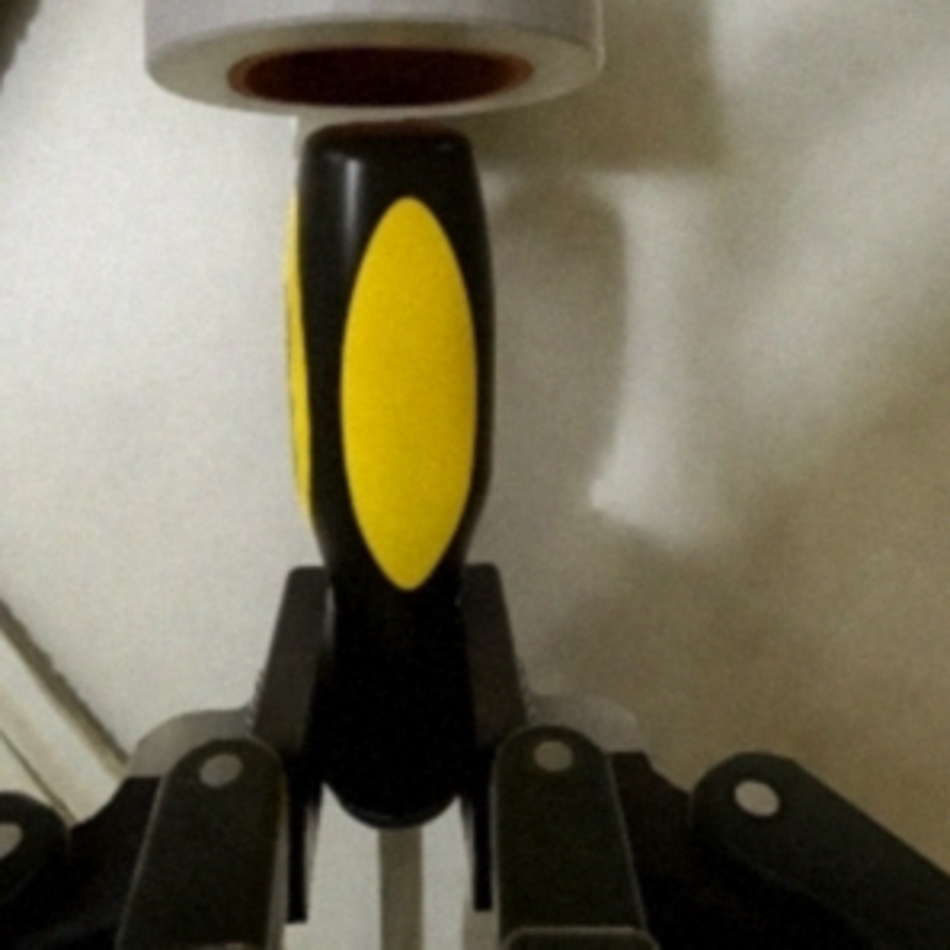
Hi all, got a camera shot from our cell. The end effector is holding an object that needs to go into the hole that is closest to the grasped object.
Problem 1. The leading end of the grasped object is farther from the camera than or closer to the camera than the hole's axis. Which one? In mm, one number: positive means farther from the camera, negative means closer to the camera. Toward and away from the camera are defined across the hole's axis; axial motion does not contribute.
8.1

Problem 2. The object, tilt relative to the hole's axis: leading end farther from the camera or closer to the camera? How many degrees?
15° closer

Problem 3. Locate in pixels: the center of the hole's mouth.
(380, 81)

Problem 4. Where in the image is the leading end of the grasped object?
(386, 121)

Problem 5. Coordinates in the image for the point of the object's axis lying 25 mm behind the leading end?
(390, 310)

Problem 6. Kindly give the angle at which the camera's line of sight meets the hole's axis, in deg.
78

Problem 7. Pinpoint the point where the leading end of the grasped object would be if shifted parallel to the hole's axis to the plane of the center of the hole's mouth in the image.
(386, 95)
